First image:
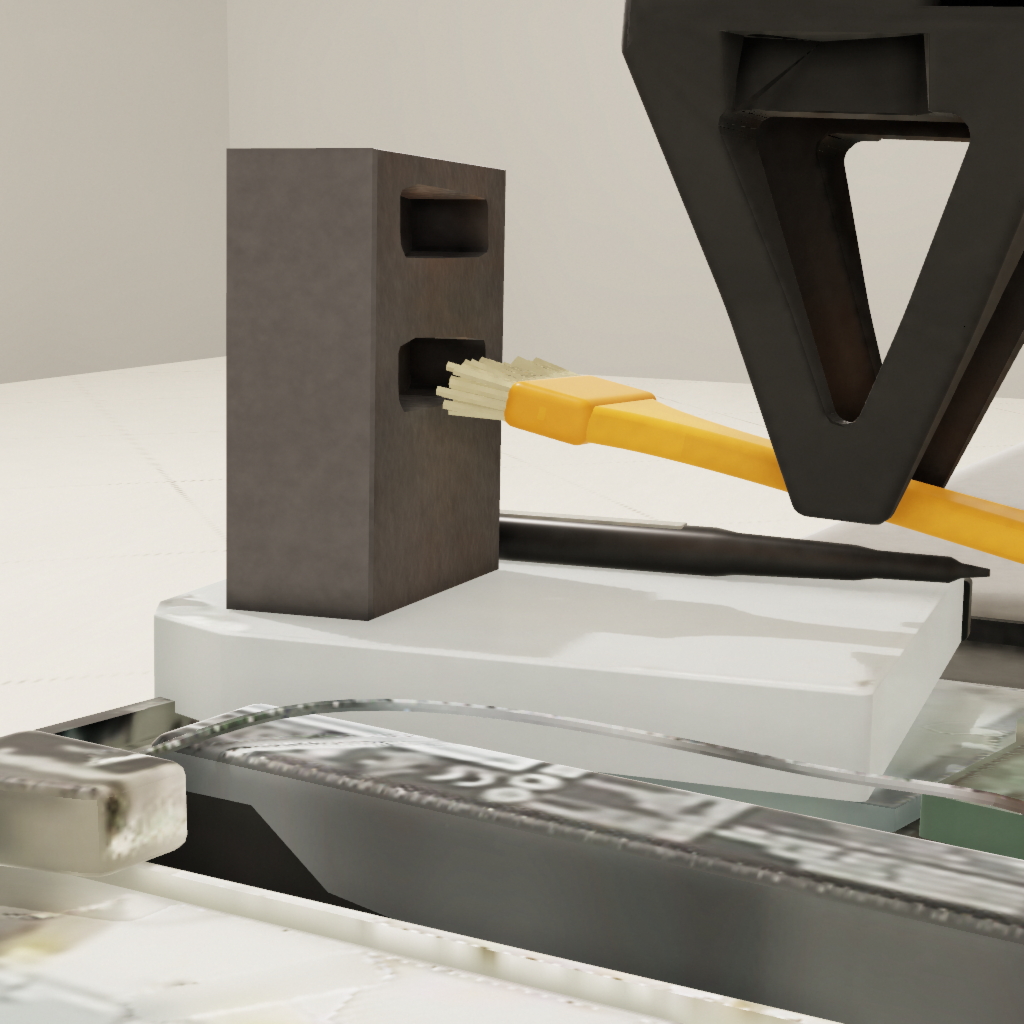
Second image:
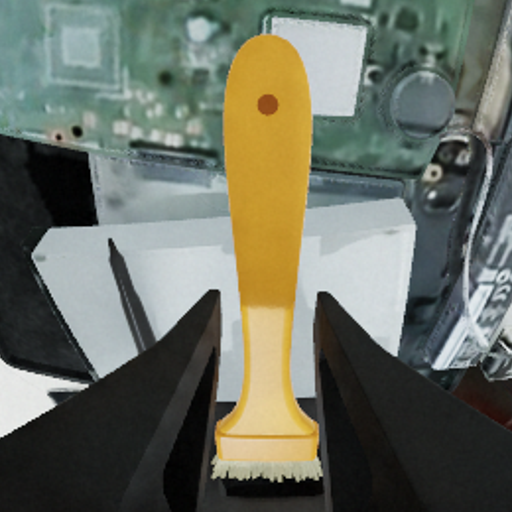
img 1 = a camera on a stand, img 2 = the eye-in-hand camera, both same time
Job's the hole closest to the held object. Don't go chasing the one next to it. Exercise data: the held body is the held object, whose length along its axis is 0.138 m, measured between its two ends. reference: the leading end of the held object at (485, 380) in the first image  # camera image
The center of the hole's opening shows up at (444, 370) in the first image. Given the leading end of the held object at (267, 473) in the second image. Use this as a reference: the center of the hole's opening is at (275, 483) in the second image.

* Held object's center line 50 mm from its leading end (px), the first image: (756, 458)
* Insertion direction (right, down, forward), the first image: [-0.94, -0.06, 0.33]
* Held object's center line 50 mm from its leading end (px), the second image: (267, 372)
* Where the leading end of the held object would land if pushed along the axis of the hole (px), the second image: (269, 480)
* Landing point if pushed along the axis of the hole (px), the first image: (449, 379)

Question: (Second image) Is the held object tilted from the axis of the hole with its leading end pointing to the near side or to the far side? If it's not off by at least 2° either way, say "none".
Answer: Near side

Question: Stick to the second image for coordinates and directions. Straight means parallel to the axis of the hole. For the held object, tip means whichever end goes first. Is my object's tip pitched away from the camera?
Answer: No.

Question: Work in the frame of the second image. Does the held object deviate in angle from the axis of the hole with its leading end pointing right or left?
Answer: Left

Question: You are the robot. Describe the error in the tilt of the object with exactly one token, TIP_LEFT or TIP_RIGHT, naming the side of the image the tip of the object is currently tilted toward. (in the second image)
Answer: TIP_LEFT

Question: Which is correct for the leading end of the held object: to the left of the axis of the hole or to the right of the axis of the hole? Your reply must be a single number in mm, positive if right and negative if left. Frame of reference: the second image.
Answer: -2

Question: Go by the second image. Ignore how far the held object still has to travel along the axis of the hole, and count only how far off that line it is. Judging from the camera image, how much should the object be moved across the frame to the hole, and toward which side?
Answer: 2 mm toward the right

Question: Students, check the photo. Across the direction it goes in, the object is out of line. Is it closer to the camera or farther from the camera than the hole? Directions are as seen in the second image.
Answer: Farther
